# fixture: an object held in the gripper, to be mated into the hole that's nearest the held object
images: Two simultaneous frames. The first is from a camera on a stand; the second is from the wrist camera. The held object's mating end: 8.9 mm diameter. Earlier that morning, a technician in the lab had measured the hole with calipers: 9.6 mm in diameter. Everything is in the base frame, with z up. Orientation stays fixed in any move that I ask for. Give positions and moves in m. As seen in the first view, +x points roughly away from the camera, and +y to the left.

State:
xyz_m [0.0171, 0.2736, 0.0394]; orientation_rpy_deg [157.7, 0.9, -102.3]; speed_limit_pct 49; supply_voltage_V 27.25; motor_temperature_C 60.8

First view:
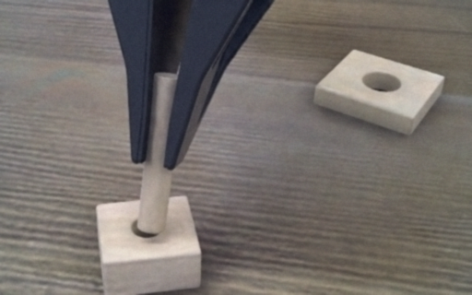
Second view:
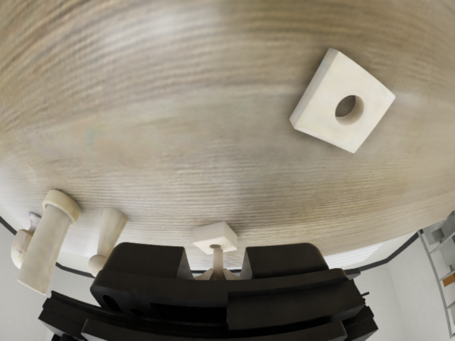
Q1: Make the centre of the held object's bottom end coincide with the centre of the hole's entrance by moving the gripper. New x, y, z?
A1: [0.0210, 0.2753, 0.0370]

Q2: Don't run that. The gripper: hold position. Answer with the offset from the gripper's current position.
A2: [0.0000, 0.0000, 0.0000]

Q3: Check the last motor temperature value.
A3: 60.8 C
